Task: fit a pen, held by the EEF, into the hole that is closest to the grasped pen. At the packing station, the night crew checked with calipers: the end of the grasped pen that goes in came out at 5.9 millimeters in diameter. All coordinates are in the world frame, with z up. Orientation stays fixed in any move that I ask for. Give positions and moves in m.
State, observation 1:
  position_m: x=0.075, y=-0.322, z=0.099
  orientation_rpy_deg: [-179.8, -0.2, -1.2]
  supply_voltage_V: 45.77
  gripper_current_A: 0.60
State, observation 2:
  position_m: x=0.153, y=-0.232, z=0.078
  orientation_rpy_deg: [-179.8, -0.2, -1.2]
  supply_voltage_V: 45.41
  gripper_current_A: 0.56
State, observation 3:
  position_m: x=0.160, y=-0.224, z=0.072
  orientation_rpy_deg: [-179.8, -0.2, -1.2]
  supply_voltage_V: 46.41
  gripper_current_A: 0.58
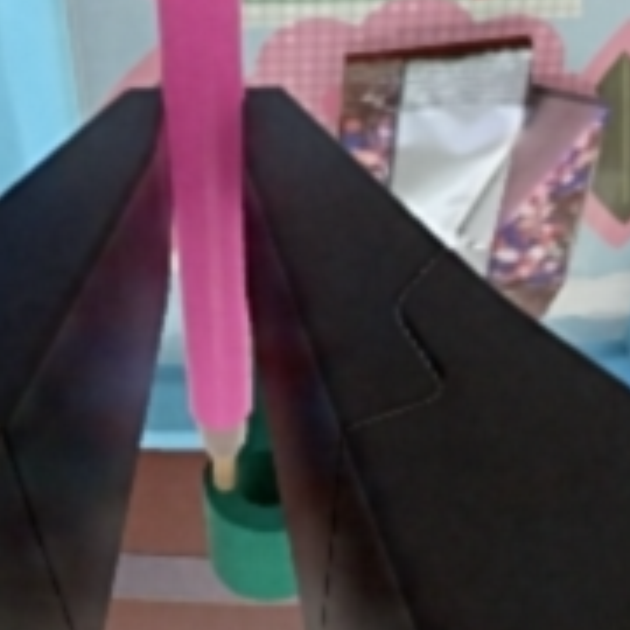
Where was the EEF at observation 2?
x=0.153, y=-0.232, z=0.078
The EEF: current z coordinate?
0.072
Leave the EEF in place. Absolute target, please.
x=0.160, y=-0.224, z=0.072
